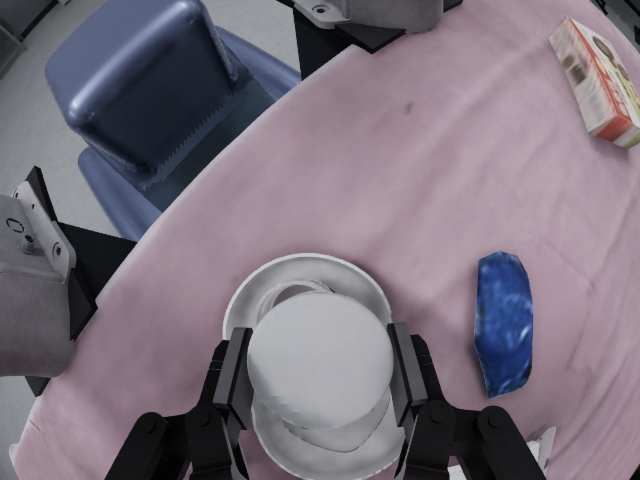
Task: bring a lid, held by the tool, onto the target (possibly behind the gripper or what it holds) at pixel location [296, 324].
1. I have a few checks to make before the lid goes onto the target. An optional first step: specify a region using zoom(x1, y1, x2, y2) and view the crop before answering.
zoom(210, 200, 460, 450)
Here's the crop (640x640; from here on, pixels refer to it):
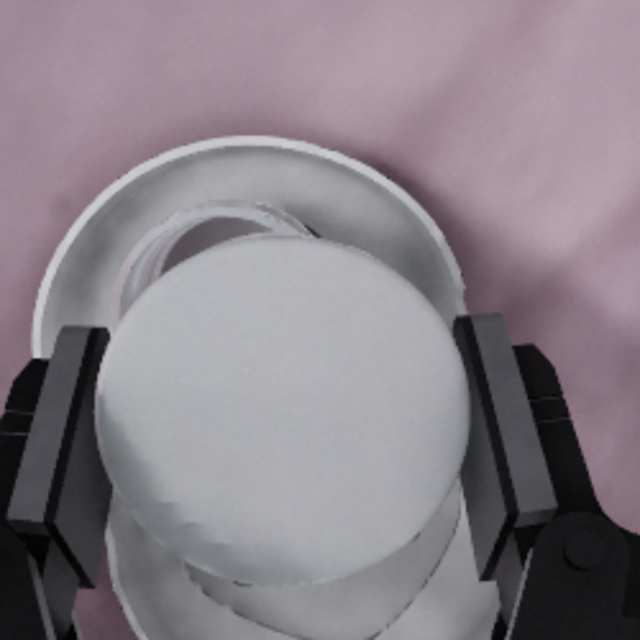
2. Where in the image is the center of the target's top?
[221, 319]
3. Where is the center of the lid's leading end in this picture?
[283, 393]
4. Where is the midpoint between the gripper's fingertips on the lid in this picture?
[281, 374]
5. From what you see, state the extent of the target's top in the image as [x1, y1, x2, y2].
[111, 206, 335, 428]
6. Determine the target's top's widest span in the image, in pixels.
228
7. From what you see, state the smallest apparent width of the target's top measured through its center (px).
220
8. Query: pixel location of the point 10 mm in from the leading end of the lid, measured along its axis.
[282, 409]
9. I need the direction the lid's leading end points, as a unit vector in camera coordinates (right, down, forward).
[0.02, 0.14, 0.99]
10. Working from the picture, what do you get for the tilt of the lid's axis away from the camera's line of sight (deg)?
15
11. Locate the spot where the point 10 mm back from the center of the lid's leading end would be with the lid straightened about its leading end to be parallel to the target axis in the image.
[282, 409]
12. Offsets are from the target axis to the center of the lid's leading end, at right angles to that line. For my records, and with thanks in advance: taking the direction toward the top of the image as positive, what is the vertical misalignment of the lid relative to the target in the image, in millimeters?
-9.2 mm
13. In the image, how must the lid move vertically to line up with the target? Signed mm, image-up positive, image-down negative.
+9.2 mm
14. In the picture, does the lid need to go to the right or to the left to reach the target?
It needs to go to the left.
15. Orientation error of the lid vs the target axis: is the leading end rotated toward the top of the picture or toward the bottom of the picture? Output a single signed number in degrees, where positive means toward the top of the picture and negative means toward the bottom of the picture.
0
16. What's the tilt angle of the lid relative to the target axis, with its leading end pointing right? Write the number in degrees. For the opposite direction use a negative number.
0
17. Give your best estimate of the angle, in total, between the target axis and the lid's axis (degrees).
0
